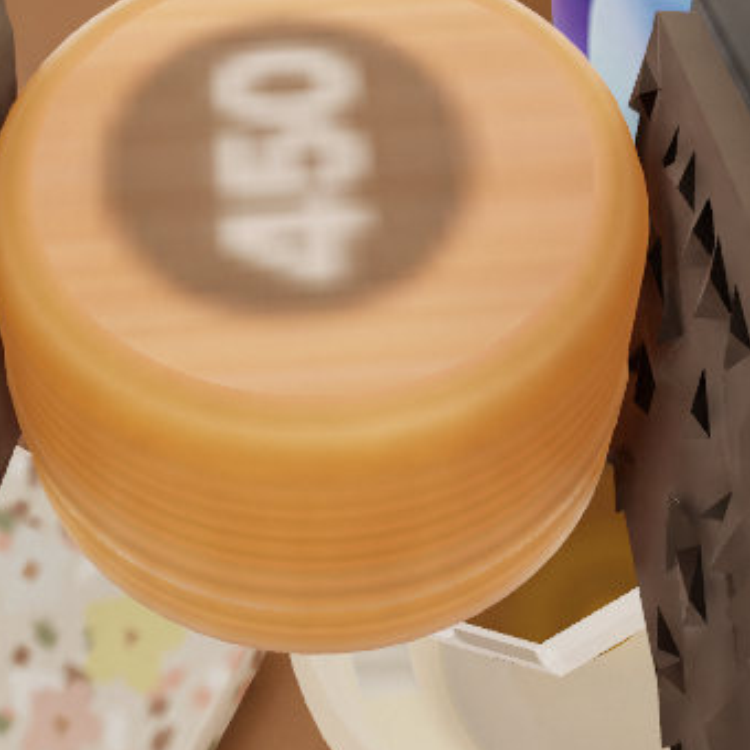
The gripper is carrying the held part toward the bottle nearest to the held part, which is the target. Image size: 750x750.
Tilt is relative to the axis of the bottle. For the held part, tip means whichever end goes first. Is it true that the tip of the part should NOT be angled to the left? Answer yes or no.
yes

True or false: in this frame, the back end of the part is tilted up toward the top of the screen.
True

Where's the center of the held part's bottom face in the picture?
(319, 381)

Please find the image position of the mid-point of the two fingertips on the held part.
(323, 214)

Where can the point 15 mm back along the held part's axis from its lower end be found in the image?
(314, 210)

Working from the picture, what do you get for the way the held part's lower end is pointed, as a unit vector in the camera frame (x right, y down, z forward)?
[0.01, 0.62, 0.79]

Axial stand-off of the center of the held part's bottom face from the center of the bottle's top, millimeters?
Can't tell exactly from nearly end-on: about 27 to 40 mm. A look from the side would settle it.

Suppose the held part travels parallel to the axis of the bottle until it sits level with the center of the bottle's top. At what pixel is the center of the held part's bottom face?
(431, 492)

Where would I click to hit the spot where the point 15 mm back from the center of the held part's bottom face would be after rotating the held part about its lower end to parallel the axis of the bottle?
(246, 308)

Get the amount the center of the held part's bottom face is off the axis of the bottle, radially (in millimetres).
6.6 mm
